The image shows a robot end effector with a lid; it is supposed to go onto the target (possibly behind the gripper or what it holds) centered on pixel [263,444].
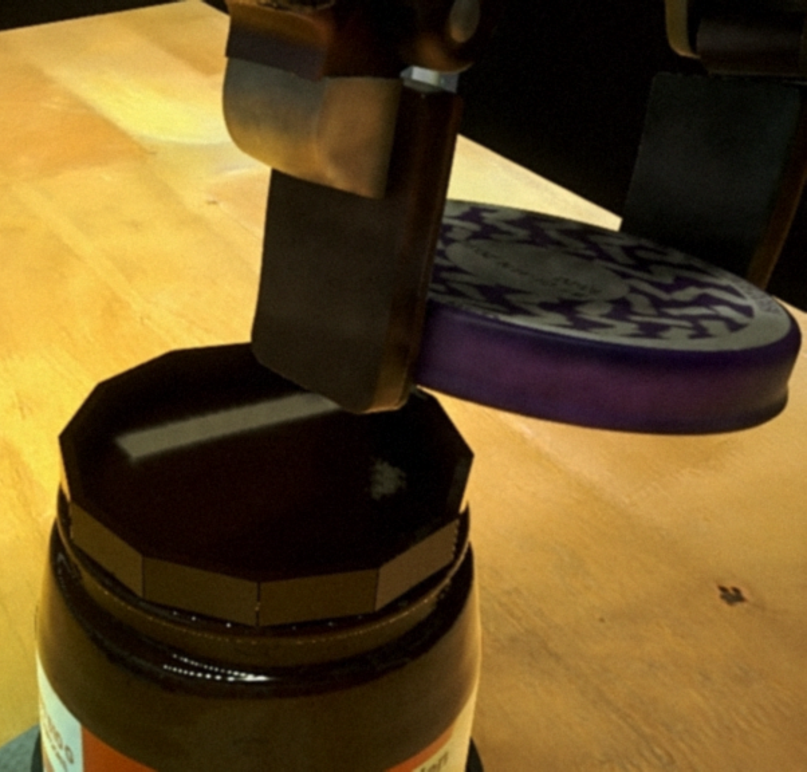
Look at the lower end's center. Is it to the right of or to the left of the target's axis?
Right

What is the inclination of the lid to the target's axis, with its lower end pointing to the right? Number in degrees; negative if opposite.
-7

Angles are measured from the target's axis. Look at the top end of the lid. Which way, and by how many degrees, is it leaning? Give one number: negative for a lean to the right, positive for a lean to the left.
-7°

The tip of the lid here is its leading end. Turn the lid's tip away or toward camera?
away

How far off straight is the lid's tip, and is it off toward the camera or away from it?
12°, toward the camera

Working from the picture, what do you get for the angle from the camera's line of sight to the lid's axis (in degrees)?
74°

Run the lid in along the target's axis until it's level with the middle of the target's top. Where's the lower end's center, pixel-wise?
(498, 453)
